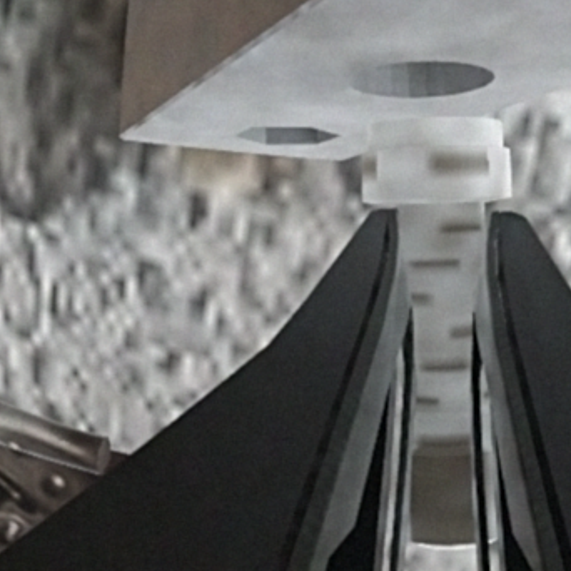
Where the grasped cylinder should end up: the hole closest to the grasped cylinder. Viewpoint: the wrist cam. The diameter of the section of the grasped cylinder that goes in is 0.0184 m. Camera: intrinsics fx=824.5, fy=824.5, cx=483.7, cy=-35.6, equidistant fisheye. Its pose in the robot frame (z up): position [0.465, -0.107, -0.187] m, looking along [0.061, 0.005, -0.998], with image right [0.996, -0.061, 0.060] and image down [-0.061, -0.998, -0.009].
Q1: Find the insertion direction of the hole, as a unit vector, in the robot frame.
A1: [0.02, 0.93, -0.37]
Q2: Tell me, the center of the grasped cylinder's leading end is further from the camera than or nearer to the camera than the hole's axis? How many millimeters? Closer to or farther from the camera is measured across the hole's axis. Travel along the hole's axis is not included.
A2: 6.7 mm nearer
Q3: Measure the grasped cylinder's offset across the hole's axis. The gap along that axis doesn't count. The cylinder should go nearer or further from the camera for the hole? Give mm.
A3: Further, 6.7 mm.
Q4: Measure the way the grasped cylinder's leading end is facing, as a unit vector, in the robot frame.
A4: [0.03, 0.95, -0.30]
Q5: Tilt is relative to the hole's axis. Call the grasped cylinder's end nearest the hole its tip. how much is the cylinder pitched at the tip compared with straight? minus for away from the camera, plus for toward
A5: +4°
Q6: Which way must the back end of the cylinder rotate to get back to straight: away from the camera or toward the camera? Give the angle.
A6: Toward the camera, 4°
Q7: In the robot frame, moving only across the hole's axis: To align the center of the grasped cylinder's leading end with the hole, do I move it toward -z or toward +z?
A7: -z
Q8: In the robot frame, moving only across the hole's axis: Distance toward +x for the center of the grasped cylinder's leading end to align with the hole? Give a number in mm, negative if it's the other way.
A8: -1.6
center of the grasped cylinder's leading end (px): (434, 121)
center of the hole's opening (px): (421, 81)
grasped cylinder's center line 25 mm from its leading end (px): (442, 318)
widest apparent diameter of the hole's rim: 148 px
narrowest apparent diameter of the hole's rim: 37 px
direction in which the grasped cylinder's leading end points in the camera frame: [-0.05, -0.95, 0.31]
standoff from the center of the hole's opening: 7.1 mm
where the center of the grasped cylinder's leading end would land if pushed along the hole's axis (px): (431, 67)
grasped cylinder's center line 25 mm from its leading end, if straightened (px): (444, 319)
